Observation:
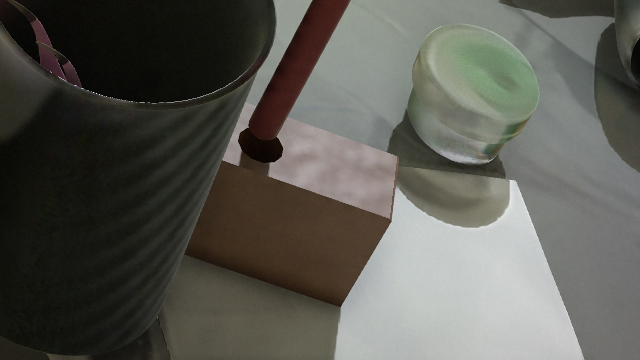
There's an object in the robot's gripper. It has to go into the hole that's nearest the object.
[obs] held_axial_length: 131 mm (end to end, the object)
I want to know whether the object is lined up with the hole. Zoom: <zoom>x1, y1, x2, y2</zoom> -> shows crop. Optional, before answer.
<zoom>210, 30, 340, 160</zoom>
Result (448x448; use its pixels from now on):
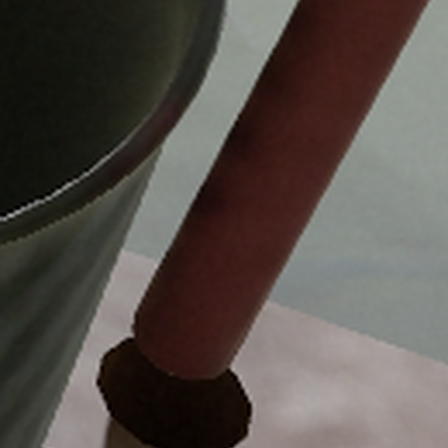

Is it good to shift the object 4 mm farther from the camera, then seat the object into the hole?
Not yet. That move goes the wrong way. Move the object 4 mm closer to the camera. Then slide it straight in.

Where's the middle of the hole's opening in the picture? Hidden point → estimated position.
[174, 396]

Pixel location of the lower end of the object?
[178, 347]

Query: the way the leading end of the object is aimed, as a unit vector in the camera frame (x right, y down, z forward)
[-0.37, 0.63, 0.68]

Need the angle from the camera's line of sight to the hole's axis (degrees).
47

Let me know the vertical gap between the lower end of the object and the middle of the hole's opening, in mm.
1

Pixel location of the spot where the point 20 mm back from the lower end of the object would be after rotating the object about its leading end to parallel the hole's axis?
[262, 176]

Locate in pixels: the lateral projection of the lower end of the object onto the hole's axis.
[179, 385]

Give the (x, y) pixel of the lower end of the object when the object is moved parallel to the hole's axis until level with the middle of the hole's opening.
[173, 357]
